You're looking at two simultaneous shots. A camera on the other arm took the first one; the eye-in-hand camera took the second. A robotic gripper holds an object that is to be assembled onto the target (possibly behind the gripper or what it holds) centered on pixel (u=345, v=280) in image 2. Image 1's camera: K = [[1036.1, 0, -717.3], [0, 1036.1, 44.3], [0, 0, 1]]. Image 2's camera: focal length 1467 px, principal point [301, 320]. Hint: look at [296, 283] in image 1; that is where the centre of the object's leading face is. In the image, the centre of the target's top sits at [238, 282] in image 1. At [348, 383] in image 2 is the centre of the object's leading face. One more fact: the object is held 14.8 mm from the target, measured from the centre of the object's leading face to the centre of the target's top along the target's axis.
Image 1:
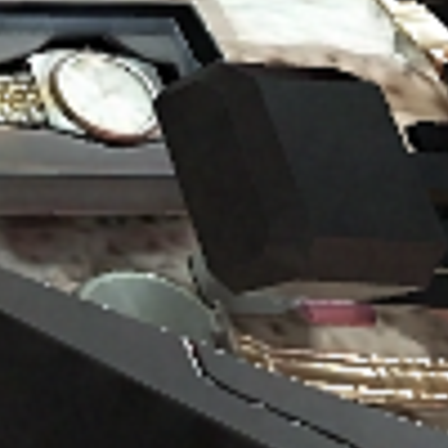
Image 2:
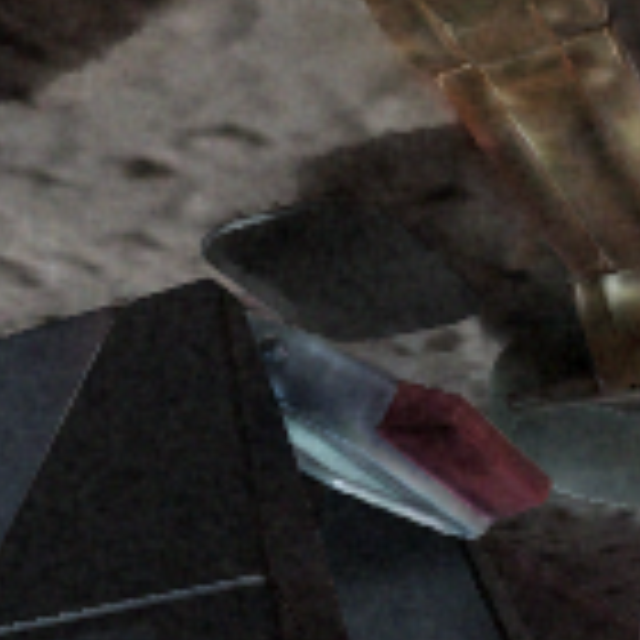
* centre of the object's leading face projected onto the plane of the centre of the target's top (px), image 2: [354, 246]
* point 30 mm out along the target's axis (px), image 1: [309, 255]
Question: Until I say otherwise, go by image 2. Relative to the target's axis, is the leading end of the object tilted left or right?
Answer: right
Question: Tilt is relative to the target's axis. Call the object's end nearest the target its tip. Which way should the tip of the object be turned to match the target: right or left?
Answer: Left
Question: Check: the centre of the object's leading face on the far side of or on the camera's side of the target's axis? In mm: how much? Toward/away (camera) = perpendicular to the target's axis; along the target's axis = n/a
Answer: 8 mm to the camera's side
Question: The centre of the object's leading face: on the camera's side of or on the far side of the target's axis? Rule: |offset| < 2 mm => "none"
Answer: camera's side
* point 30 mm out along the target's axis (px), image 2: [333, 560]
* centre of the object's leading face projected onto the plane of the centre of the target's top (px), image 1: [262, 295]
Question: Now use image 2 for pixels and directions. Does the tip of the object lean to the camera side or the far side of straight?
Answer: It leans to the camera side, by 11.6°.
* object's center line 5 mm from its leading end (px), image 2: [325, 429]
